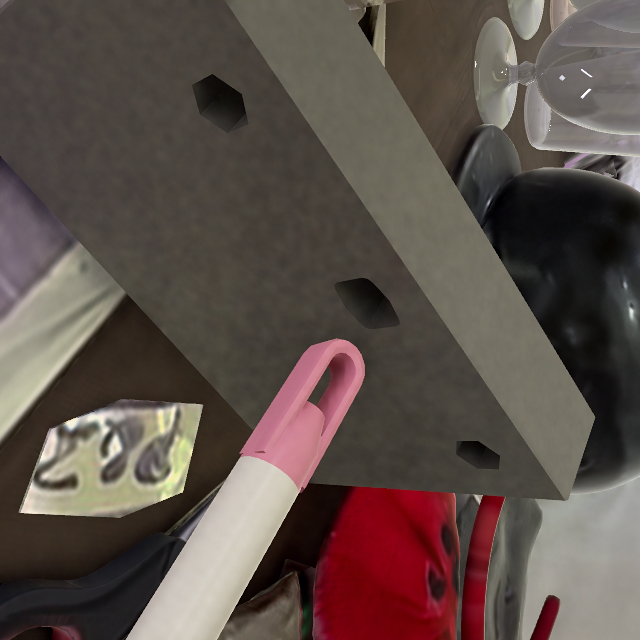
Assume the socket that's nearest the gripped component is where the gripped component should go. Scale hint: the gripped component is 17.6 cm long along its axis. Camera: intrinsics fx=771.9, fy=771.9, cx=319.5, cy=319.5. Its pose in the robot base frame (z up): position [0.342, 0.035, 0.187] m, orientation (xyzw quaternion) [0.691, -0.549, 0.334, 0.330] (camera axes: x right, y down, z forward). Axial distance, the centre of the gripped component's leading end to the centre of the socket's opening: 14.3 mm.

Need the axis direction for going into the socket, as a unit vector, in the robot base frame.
[0.82, -0.57, 0.00]
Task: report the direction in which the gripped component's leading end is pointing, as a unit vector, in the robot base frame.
[0.83, -0.56, 0.00]
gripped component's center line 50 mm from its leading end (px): (220, 557)
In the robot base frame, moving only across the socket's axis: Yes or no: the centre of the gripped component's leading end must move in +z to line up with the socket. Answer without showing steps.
no
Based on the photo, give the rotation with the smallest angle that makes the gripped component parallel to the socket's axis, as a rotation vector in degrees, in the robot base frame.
[0, 0, 0]
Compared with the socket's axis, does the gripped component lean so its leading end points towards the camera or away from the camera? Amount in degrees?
0°
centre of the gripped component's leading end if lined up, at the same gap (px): (338, 351)
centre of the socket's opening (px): (366, 304)
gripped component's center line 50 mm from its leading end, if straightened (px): (220, 556)
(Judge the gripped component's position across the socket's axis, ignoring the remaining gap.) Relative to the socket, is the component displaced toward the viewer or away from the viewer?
Toward the viewer
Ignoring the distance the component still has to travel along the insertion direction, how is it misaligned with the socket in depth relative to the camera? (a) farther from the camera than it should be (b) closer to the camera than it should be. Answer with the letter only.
b
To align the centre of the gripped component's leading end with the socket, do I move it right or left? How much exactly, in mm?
left, 0.7 mm
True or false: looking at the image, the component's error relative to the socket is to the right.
True
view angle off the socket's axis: 54°
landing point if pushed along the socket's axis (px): (372, 301)
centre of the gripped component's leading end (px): (344, 348)
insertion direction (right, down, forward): [0.45, -0.70, 0.55]
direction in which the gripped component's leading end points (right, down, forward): [0.45, -0.71, 0.54]
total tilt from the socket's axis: 0°
